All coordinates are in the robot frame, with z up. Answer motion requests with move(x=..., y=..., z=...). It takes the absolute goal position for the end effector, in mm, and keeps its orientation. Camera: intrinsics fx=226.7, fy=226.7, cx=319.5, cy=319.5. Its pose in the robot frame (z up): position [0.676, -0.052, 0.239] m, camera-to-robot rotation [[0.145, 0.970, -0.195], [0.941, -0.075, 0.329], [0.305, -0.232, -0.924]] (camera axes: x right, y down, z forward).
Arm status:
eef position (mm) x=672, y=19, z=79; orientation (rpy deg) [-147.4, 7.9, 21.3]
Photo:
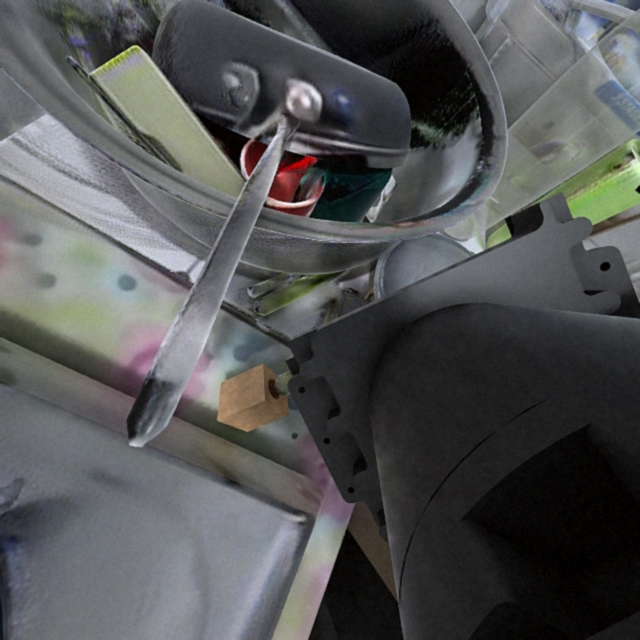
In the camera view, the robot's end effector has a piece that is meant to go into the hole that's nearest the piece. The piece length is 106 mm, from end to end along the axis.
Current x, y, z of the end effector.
x=672, y=19, z=79
